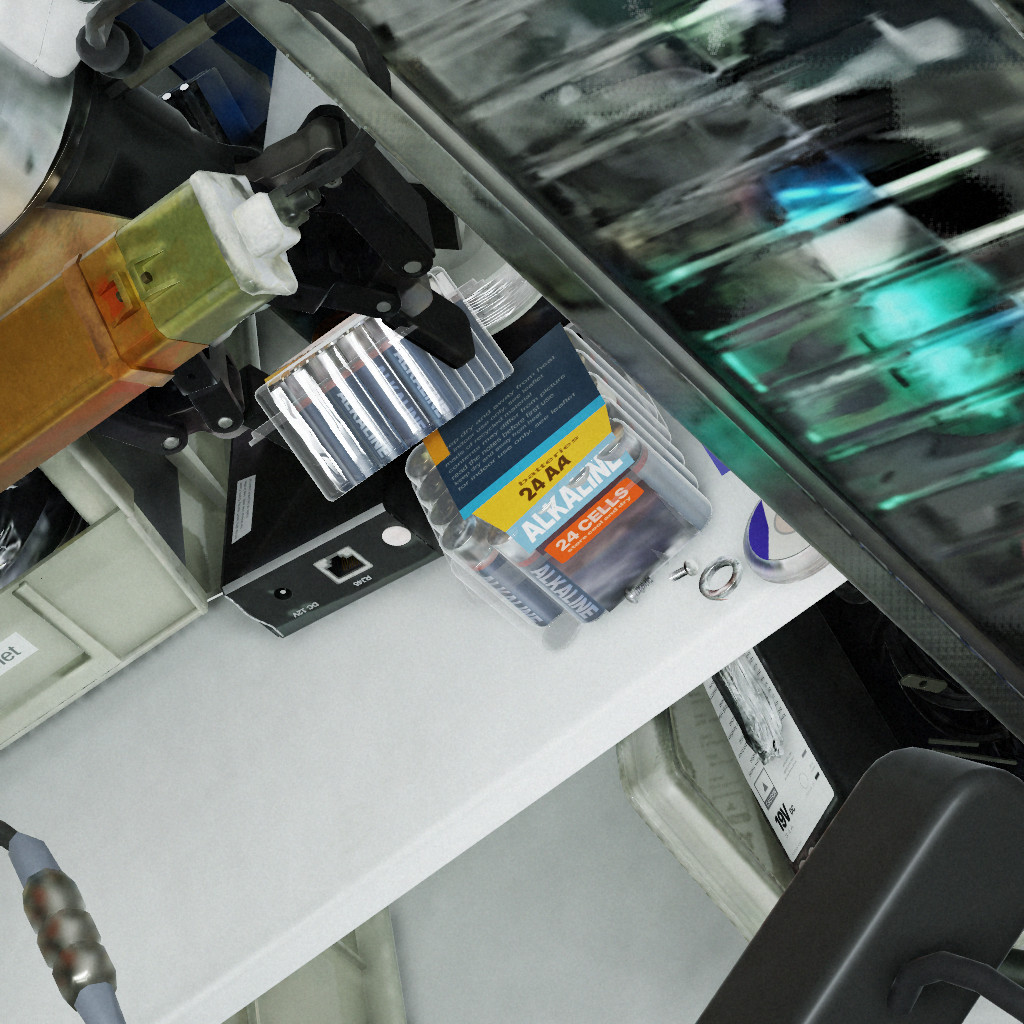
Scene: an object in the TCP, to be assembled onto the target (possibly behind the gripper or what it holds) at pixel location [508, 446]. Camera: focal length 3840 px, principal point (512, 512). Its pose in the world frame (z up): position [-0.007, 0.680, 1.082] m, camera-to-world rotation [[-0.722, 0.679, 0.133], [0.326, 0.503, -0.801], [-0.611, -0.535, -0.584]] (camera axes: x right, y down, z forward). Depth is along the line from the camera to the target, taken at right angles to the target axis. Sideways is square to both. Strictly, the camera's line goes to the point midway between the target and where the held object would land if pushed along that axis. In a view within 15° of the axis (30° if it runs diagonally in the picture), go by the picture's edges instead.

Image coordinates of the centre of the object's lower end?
(424, 436)
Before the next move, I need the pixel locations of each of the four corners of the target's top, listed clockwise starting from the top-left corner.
(398, 459), (559, 317), (625, 433), (456, 579)
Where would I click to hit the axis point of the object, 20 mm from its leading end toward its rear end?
(387, 385)
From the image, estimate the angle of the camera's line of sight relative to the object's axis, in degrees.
89
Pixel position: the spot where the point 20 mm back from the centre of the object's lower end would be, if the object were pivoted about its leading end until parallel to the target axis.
(384, 402)
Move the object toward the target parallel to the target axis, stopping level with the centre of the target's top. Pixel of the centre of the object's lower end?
(470, 477)
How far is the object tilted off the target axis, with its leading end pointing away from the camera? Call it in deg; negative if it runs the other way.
-34
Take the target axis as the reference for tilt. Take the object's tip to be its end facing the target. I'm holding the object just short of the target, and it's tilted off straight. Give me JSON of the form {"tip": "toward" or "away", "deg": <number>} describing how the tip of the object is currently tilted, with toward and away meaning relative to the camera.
{"tip": "toward", "deg": 34}
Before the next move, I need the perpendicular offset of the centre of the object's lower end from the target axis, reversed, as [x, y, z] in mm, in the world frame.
[-16.2, 2.4, 0.0]
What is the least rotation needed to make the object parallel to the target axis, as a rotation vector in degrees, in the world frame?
[-35, 9, 0]
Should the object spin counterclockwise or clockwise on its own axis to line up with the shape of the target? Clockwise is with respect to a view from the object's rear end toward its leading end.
Counterclockwise
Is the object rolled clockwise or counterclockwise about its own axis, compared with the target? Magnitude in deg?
16° clockwise
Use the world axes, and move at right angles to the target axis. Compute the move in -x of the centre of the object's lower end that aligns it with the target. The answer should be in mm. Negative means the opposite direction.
16
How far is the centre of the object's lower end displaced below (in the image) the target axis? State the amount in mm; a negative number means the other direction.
16
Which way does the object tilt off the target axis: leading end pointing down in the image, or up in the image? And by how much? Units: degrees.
13° down
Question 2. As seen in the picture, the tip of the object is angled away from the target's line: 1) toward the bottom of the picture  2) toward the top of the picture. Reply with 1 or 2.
1
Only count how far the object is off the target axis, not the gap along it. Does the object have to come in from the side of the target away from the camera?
Yes
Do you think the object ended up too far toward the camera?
No
